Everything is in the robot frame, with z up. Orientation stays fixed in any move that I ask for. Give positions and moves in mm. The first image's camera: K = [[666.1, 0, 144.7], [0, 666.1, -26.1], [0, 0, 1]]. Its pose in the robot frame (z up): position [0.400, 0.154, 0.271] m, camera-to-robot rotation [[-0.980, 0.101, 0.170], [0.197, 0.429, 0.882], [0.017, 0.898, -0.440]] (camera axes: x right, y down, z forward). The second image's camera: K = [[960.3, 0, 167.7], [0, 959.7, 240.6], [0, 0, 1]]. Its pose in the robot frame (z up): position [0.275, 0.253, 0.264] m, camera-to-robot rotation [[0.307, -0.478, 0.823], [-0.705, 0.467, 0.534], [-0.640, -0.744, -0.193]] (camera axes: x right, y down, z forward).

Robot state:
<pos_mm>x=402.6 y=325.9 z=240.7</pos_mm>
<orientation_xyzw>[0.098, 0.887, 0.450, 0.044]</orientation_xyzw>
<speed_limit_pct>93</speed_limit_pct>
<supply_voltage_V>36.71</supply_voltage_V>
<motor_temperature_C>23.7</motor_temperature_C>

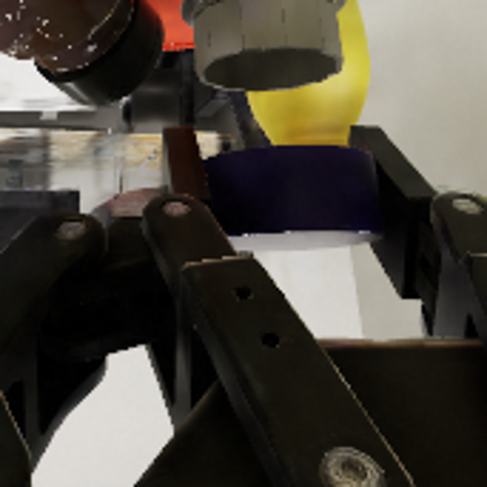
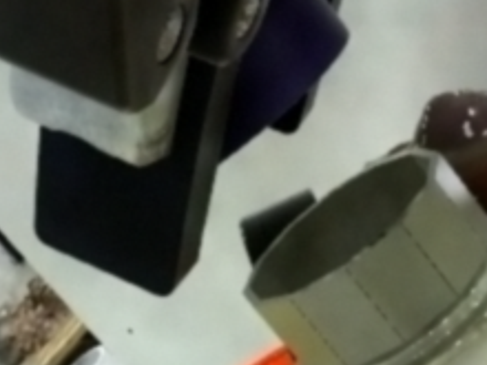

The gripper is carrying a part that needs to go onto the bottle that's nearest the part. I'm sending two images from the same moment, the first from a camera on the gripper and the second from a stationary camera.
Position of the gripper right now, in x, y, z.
x=402.6 y=325.9 z=240.7
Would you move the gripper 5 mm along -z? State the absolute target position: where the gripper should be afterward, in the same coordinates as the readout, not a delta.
x=402.6 y=325.9 z=235.7
